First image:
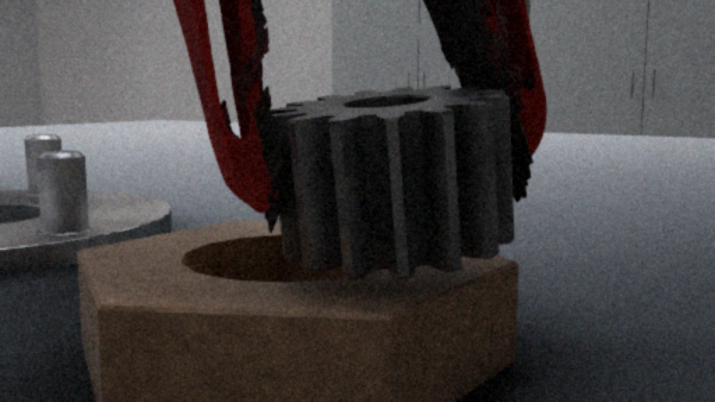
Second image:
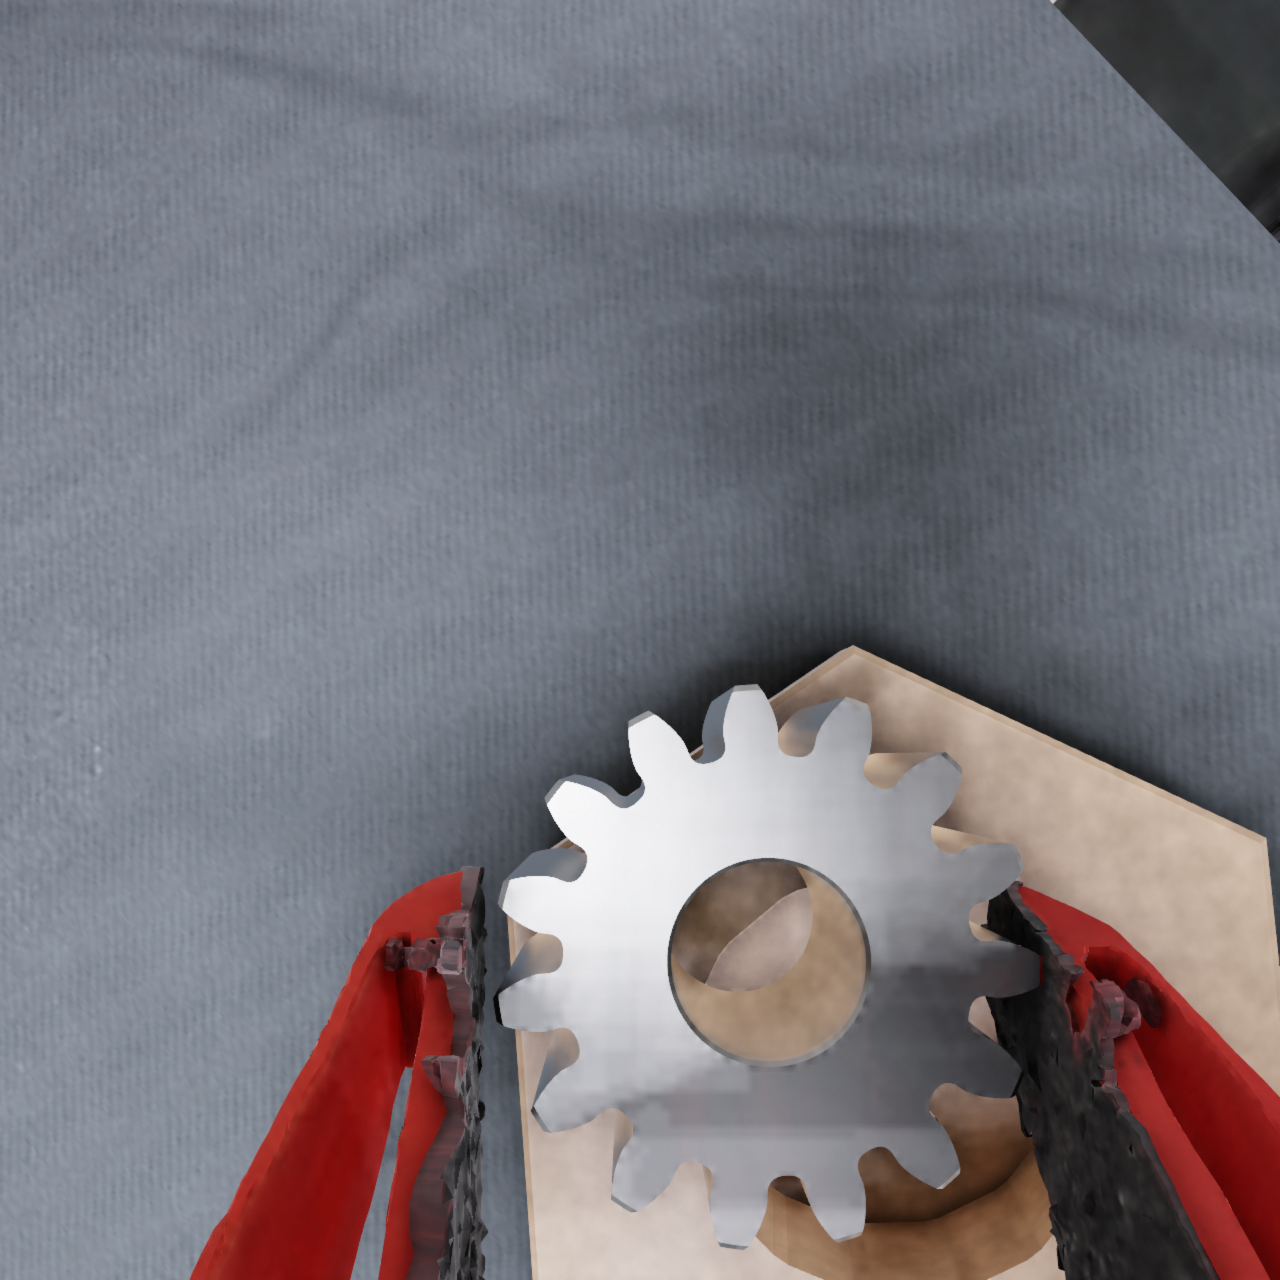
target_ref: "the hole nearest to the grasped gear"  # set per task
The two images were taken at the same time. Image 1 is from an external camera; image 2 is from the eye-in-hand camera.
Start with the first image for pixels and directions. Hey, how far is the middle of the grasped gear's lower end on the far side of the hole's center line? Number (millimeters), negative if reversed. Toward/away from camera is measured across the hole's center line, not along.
-12.2
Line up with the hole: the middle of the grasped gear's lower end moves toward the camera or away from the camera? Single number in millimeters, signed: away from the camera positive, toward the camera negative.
12.2
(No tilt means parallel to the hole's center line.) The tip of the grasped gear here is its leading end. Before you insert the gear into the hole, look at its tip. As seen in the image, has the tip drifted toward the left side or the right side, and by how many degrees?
The right side, 5 degrees
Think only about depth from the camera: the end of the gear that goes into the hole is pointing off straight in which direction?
Away from the camera
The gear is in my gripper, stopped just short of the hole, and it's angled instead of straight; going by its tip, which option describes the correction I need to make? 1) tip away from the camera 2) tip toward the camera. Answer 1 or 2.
2
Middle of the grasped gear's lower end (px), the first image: [397, 239]
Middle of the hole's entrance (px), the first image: [291, 255]
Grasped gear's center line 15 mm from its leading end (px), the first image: [391, 160]
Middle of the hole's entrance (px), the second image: [891, 1083]
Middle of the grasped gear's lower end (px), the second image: [736, 913]
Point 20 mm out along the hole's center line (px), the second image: [919, 1168]
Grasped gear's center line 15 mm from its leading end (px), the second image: [753, 938]
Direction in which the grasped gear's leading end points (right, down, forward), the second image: [-0.01, 0.11, 0.99]
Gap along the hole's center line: 5.5 mm
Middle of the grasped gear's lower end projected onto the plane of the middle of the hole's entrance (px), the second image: [737, 902]
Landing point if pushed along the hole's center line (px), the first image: [397, 269]
